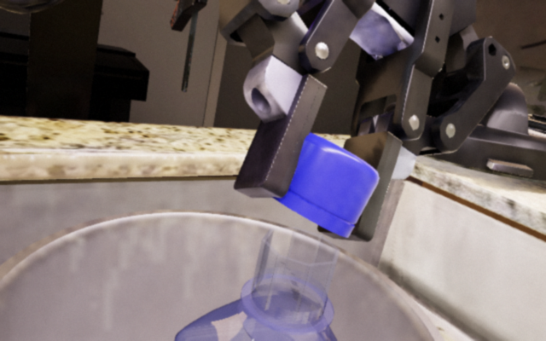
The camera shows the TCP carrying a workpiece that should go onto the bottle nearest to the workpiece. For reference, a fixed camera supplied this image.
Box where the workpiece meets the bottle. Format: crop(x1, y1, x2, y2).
crop(200, 120, 400, 320)
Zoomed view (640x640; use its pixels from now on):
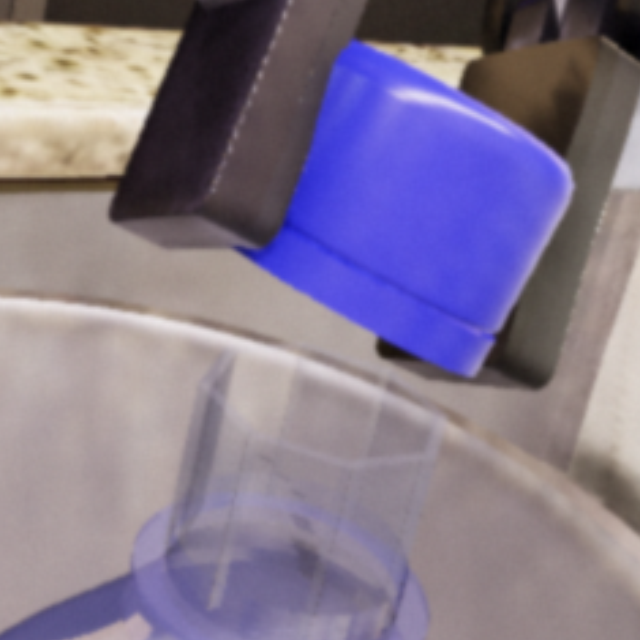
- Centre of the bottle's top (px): (325, 399)
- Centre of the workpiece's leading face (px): (334, 294)
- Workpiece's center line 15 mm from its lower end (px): (408, 162)
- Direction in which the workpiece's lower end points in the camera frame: [-0.49, 0.87, 0.03]
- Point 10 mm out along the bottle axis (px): (347, 310)
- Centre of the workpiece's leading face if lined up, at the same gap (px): (349, 302)
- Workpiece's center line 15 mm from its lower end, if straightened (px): (368, 152)
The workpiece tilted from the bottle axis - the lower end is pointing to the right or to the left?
Left
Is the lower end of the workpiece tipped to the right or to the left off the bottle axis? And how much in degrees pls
15 degrees left
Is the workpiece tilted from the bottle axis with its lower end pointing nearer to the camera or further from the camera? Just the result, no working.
Nearer
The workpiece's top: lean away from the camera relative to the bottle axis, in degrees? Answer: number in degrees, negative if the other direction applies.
+16
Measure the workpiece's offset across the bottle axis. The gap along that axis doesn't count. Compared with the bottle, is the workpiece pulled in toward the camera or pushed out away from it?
Pushed out
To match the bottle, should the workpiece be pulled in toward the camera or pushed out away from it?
Pulled in
